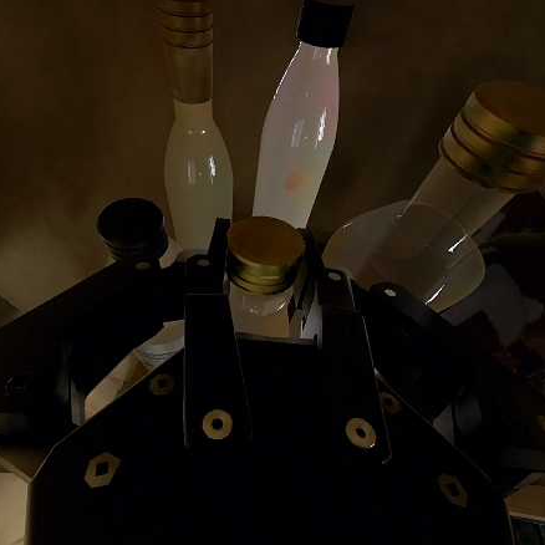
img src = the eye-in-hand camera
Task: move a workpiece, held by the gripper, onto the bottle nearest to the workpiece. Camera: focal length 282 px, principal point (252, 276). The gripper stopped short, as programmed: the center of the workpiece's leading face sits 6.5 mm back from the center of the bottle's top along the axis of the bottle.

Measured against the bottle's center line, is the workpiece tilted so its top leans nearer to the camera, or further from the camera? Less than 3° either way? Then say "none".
Further
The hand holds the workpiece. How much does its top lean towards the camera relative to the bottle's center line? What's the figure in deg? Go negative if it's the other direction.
-8.9
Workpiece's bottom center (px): (260, 267)
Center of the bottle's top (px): (263, 276)
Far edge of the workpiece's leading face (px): (265, 244)
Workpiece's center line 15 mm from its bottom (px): (265, 243)
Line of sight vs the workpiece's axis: 44.9°
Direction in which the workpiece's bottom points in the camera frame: [-0.11, 0.67, 0.73]
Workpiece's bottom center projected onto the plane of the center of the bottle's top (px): (259, 275)
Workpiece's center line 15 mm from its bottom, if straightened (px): (264, 247)
